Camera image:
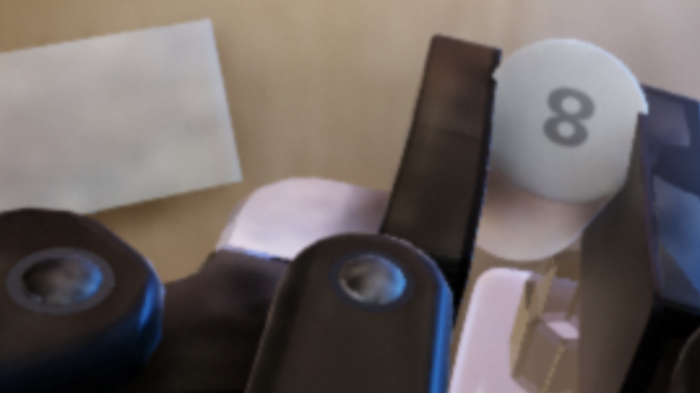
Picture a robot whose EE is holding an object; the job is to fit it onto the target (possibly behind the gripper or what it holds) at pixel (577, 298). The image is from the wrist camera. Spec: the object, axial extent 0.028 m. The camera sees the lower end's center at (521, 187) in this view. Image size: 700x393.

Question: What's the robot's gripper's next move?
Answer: Tilt the object's top 7.1° to the left and 8.2° further from the camera, pivoting on its lower end. Shift the object 10.3 mm to the right and 7.5 mm nearer to the camera. Then slide it straight on.
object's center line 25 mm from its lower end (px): (563, 124)
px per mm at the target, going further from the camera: 7.7
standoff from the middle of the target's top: 10.6 mm
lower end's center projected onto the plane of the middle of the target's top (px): (514, 222)
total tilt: 10.9°
